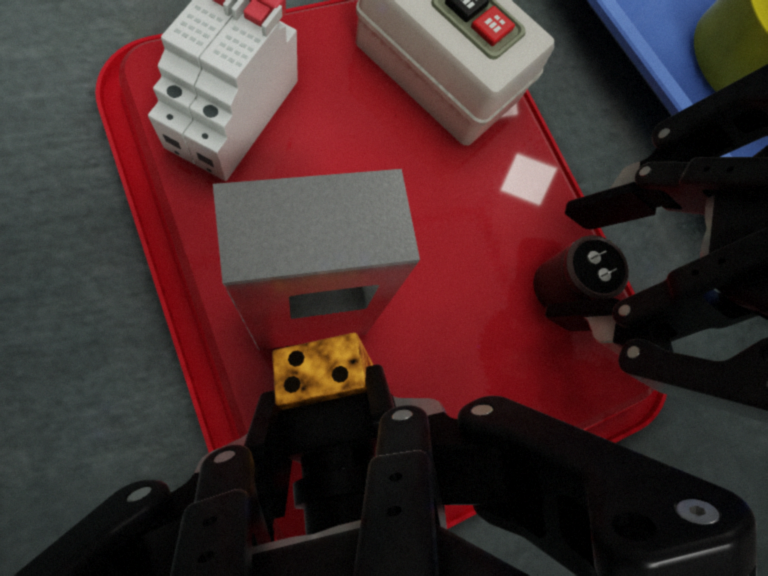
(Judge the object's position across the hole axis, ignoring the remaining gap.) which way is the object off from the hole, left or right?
left
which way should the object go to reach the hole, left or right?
right
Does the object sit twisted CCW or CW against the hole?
It sits twisted 15° CCW.
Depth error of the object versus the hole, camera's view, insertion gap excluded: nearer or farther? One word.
farther
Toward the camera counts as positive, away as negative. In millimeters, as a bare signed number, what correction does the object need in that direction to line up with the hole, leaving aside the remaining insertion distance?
4.9
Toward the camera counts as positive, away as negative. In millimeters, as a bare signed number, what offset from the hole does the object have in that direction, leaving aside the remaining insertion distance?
-4.9
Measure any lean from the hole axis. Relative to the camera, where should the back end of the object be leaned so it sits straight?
Away from the camera
